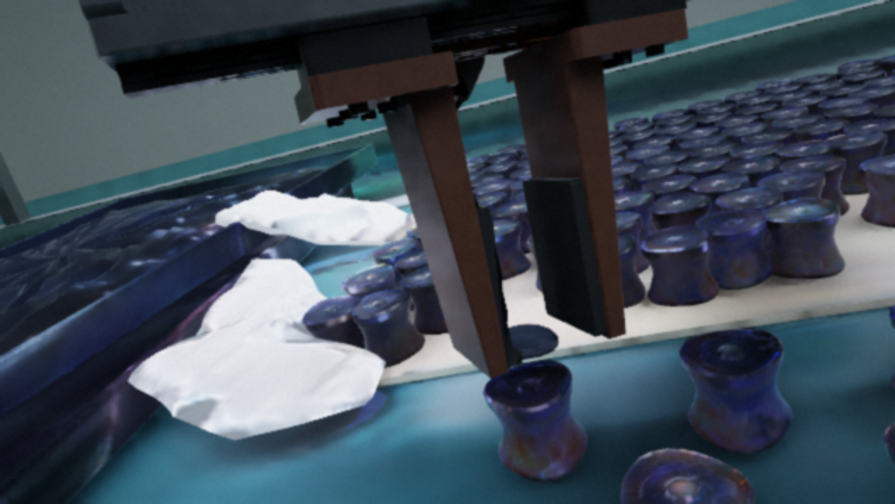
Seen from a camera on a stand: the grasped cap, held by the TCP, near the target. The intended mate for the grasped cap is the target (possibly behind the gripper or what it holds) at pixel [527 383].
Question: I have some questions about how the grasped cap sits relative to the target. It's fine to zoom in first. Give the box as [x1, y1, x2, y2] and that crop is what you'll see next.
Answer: [420, 300, 600, 480]
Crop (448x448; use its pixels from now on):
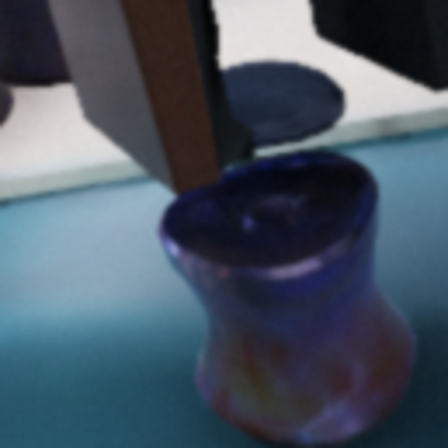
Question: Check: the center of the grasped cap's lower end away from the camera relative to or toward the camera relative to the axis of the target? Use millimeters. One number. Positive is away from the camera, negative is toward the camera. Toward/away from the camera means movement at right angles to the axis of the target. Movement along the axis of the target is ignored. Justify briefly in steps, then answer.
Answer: Bottom at (250, 111), target at (268, 208)
Gap along the axis ≈ 9.8 mm
Pushed straight on, it lands at (271, 193)
Its miss has a component of 13.7 px away from the camera
Scale that way ≈ 4.99 px/mm
Offset = 13.7 / 4.99 = 2.7 mm
Answer: +2.7
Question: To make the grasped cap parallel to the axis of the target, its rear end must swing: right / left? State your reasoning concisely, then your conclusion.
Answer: Bottom at (250, 111)
10 mm back along its center line: (236, 20)
If it were straight, that would be at (229, 23)
The difference has a component of 7.9 px right
At about 9.98 px/mm, that's 7.9 / 9.98 = 0.8 mm
Its rear end leans asin(0.8 / 10) = 5° that way, so its bottom points left
Answer: Left
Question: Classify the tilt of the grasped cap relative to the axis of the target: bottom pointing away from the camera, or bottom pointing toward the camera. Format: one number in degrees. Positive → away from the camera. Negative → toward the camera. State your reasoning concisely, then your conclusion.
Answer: If it were straight, the grasped cap would be seen about 63° from end-on
It's seen about 67° from end-on
Its rear end leans 67 - 63 = 4° away from the camera, so its bottom points toward the camera
Answer: -4
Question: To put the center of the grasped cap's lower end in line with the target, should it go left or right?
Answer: Left
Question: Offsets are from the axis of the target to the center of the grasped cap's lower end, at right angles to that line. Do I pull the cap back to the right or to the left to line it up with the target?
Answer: left
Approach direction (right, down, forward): [0.25, 0.92, 0.30]
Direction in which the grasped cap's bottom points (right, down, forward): [0.17, 0.95, 0.25]
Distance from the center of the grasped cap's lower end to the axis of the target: 2.8 mm
